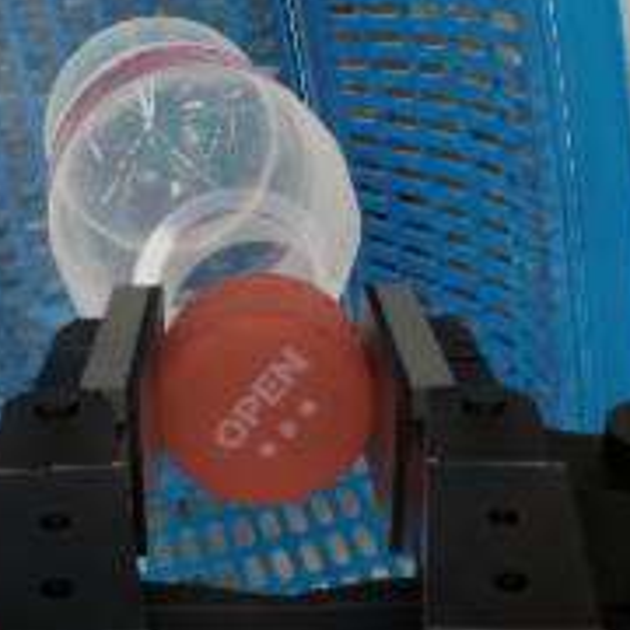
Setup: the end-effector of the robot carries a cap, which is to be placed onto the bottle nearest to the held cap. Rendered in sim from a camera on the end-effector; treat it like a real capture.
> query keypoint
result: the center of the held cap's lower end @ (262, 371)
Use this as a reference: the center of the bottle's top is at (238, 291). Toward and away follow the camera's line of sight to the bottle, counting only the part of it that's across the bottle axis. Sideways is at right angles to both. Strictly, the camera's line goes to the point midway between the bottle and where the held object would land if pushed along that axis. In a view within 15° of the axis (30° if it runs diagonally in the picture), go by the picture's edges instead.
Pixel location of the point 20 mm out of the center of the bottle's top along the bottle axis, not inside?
(261, 339)
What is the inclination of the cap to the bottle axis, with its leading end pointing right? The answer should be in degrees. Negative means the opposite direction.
+8
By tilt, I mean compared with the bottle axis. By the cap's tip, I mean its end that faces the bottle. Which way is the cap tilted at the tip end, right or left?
Right
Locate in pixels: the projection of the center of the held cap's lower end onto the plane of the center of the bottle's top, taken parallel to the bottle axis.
(240, 325)
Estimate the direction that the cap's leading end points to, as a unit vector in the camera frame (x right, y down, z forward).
[-0.03, -0.20, 0.98]
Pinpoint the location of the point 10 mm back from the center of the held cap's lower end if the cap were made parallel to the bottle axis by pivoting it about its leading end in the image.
(276, 400)
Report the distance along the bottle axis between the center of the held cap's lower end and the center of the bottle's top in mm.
18 mm
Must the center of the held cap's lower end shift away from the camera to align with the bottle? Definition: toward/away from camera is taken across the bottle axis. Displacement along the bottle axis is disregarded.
no
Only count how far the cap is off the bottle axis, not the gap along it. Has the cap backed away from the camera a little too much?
Yes
